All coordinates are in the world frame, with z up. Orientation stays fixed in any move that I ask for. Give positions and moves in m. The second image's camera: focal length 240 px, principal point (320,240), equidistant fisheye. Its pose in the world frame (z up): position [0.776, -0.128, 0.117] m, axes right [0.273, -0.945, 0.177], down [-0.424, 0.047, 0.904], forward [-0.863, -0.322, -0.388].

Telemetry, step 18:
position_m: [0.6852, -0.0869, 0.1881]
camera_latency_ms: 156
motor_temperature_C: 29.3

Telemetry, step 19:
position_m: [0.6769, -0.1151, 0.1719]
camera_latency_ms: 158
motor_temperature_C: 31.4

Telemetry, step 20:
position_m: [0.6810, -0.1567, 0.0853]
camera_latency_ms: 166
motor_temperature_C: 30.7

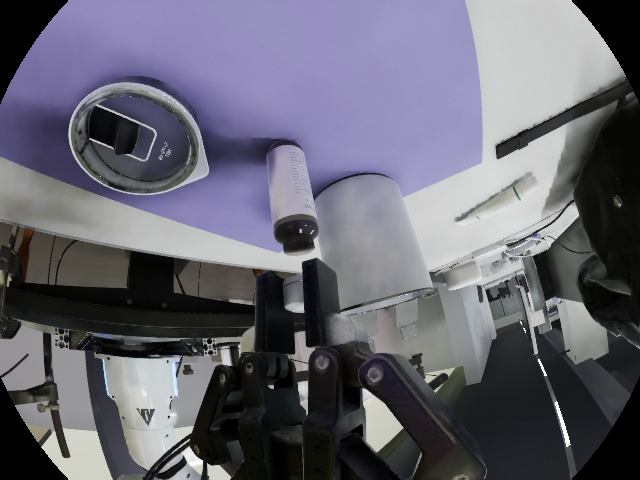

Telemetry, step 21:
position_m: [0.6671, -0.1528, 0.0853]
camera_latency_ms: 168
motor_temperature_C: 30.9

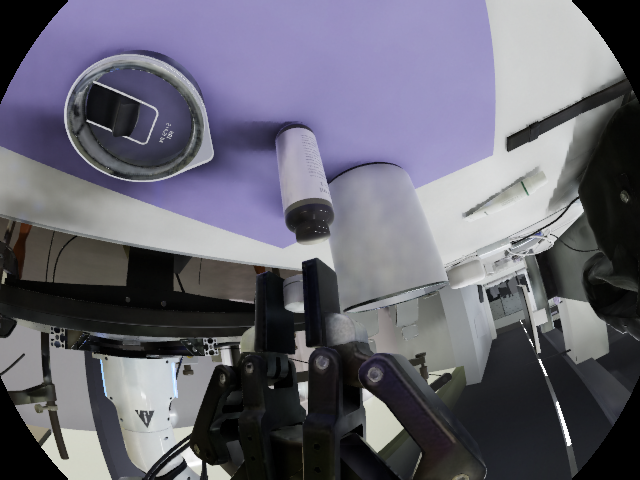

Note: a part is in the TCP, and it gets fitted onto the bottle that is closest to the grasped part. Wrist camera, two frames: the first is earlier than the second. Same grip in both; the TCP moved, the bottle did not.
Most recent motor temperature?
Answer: 30.9 C
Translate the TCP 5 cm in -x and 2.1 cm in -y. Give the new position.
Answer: [0.6171, -0.1738, 0.0853]
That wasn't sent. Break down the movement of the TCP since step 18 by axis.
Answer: [-0.0181, -0.0659, -0.1028]
